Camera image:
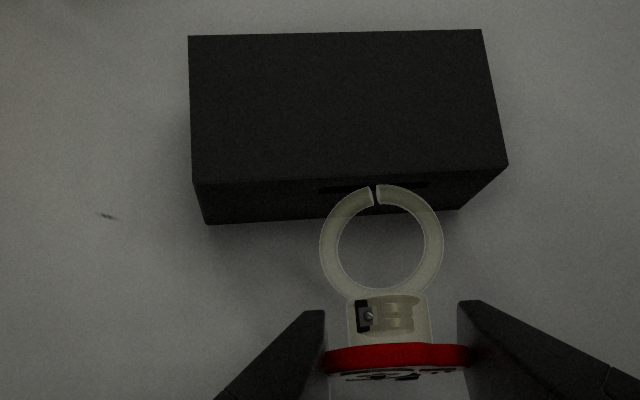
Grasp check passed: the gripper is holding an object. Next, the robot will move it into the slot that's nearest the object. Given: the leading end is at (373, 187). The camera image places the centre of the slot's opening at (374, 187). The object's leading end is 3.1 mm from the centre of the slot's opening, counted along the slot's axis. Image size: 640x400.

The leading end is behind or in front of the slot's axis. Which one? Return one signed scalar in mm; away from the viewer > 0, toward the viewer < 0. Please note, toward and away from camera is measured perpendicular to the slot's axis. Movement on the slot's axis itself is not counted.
-9.8

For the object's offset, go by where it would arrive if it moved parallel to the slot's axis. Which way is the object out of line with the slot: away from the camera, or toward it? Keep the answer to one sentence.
It is out of line toward the camera.

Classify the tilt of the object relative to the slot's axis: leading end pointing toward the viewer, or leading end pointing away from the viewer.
Away

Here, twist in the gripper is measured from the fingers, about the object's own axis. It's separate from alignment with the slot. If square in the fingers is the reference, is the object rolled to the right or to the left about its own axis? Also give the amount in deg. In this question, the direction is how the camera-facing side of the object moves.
Left, 14°

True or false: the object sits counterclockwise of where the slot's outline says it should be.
True.

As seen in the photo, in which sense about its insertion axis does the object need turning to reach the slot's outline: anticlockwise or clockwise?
clockwise

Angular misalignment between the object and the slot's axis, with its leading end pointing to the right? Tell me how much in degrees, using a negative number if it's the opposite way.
1

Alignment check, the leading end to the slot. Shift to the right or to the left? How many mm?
Right, 0.1 mm

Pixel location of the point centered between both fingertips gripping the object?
(385, 332)

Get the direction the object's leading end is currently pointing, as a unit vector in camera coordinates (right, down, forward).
[-0.07, -0.93, 0.36]

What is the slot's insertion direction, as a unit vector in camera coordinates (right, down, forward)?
[-0.09, -0.95, 0.30]

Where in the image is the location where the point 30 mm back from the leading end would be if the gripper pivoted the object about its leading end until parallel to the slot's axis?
(394, 349)

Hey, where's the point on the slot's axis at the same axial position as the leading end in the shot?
(376, 201)

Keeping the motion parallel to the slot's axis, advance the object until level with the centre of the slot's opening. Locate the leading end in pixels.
(371, 172)
